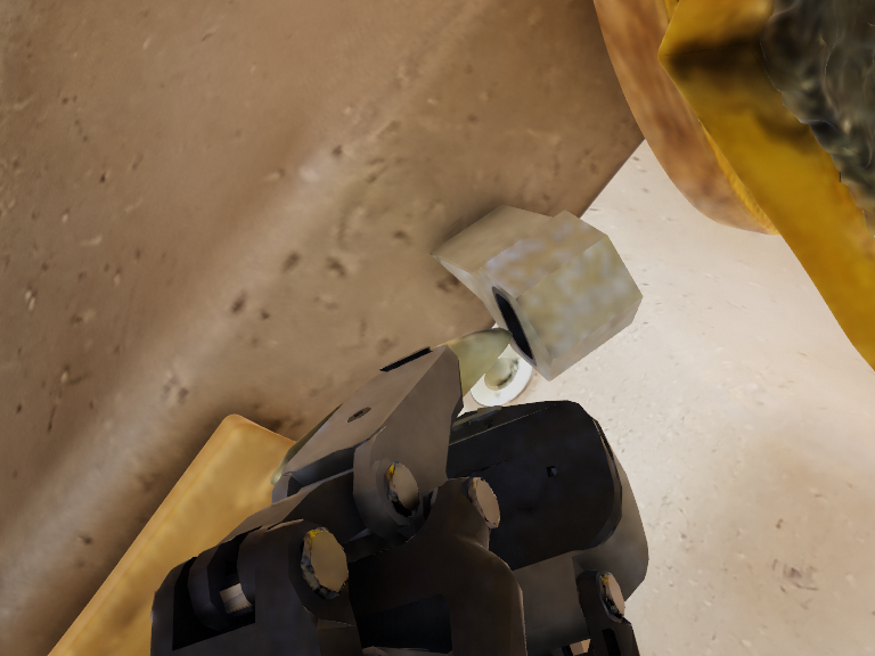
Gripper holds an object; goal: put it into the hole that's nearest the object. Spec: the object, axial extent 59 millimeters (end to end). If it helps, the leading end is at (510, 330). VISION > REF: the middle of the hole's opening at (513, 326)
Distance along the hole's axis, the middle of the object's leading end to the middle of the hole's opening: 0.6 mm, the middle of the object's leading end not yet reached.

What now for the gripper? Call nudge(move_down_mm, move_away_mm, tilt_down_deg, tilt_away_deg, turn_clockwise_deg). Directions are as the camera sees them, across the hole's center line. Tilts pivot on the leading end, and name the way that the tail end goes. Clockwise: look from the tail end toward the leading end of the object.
nudge(-0.4, -2.4, 1, -1, 0)
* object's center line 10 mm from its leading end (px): (472, 356)
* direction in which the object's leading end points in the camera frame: [0.82, -0.55, 0.15]
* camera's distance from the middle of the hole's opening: 16.8 cm
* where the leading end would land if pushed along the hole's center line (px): (512, 329)
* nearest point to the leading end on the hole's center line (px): (511, 327)
